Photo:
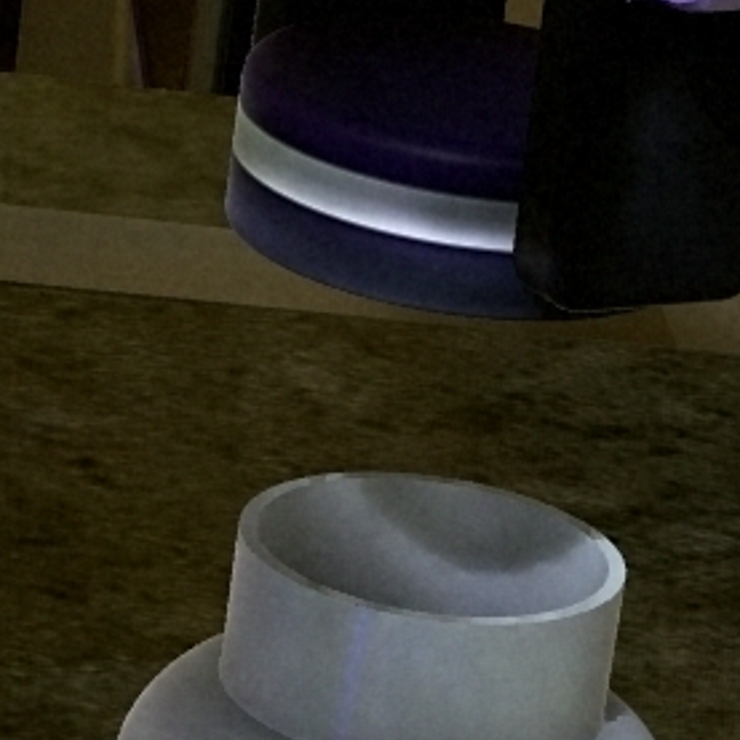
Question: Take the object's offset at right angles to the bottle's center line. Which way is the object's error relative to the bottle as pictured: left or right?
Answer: Left
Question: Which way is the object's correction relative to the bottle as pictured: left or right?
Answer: Right
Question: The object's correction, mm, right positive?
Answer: 2 mm
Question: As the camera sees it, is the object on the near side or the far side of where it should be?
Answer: the near side
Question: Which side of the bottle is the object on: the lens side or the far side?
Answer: the lens side
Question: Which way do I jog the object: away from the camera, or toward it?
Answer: away
